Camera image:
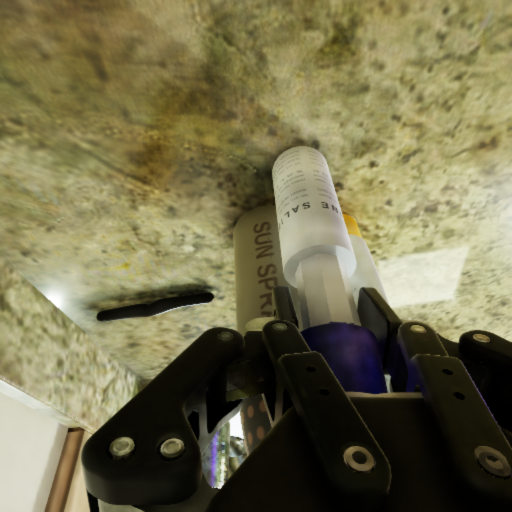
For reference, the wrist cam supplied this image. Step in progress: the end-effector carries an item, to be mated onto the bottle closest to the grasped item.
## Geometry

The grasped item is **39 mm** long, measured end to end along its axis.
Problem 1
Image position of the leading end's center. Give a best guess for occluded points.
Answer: [332, 344]
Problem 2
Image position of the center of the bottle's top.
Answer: [333, 336]
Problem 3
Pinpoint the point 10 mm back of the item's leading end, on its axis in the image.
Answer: [335, 367]
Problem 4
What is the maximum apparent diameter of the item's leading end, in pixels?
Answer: 88
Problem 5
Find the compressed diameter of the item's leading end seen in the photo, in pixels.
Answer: 41
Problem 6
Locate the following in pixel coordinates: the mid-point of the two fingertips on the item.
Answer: [322, 304]
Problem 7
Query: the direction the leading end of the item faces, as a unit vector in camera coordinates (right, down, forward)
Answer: [0.01, -0.75, 0.66]
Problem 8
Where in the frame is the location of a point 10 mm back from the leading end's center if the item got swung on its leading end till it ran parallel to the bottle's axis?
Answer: [337, 367]
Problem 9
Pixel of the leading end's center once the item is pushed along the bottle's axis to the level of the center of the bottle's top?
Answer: [330, 337]
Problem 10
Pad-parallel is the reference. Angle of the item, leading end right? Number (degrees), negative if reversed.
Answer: 1
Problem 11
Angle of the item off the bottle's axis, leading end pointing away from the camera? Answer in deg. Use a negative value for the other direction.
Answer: 0
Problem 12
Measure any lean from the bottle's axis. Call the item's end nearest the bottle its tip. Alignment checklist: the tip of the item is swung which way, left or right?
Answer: right
